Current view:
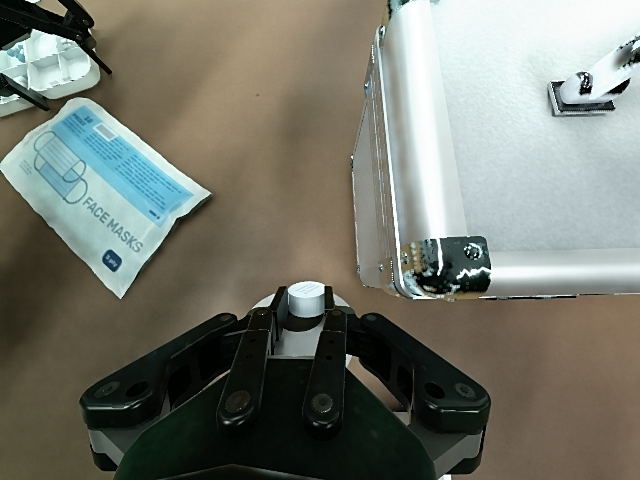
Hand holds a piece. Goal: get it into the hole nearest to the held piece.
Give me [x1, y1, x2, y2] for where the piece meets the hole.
[250, 240, 360, 350]
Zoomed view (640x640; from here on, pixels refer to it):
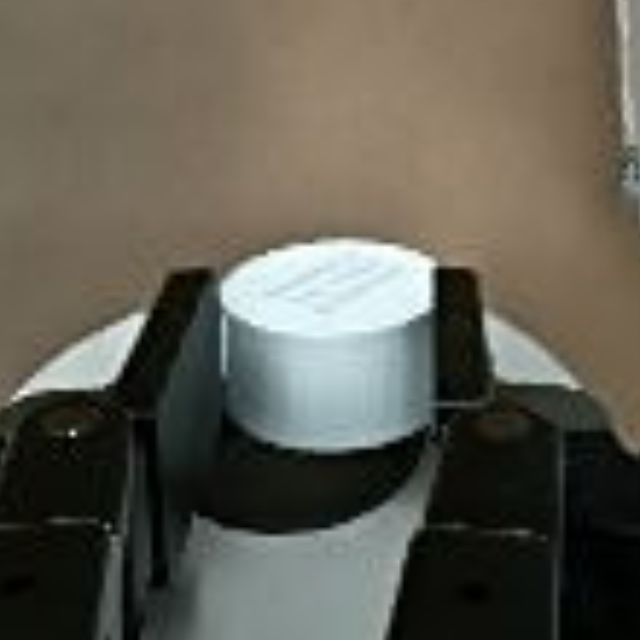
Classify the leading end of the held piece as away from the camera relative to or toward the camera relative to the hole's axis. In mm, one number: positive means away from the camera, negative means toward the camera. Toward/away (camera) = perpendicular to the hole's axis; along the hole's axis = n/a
-2
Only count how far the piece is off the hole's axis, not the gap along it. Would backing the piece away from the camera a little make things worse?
No
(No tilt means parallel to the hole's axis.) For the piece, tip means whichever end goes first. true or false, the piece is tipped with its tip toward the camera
true
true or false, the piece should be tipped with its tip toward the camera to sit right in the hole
false
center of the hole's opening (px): (292,439)
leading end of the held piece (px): (338,390)
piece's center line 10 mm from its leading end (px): (336,320)
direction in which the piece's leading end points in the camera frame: [0.02, 0.99, 0.17]
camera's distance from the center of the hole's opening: 17.8 cm
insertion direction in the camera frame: [0.01, 0.95, 0.30]
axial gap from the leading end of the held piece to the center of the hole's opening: 9 mm
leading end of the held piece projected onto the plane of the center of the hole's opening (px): (340,447)
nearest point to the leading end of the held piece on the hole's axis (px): (289,383)
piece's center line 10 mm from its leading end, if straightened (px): (336,326)
